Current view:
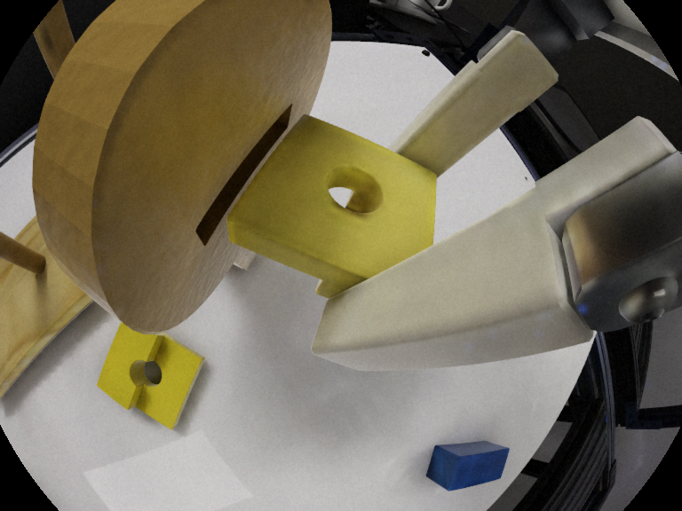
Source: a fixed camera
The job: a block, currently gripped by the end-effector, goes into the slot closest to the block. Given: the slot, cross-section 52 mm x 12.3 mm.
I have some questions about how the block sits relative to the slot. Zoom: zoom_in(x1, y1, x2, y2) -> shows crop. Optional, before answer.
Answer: zoom_in(30, 0, 440, 410)
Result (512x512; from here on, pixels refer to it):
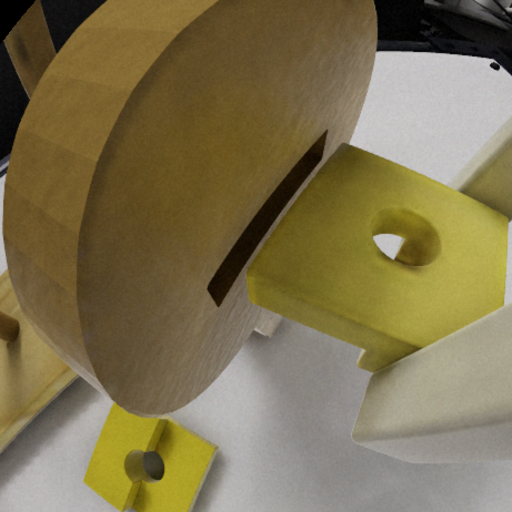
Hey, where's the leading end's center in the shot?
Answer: (299, 206)
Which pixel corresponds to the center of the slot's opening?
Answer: (273, 207)
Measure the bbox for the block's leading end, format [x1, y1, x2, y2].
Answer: [243, 141, 342, 301]
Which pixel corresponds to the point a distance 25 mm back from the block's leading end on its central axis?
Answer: (398, 247)
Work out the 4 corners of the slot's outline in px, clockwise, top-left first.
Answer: (328, 128), (322, 158), (218, 308), (206, 287)
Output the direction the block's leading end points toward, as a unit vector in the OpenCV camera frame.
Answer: [-0.92, -0.38, -0.13]
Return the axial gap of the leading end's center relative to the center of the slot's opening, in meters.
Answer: 0.0058
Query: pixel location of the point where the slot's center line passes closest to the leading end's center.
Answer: (295, 217)
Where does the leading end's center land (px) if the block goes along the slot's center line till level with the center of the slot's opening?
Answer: (278, 197)
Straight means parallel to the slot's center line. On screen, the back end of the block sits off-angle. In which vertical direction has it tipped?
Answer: Up
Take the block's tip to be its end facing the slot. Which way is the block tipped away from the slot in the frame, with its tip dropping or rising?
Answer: dropping
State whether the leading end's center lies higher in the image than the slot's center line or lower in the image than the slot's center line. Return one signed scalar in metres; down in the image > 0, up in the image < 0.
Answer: -0.0026
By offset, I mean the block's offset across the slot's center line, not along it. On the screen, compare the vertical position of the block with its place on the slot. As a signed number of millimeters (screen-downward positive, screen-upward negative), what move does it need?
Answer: +2.6 mm
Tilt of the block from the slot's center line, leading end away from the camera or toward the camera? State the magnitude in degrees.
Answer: 0°
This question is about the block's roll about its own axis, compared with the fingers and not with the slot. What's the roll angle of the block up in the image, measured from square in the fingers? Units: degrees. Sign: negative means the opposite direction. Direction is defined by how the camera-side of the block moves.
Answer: 0
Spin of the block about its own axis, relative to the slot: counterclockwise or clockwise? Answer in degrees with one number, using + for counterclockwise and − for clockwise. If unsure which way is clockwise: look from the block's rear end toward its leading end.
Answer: -9
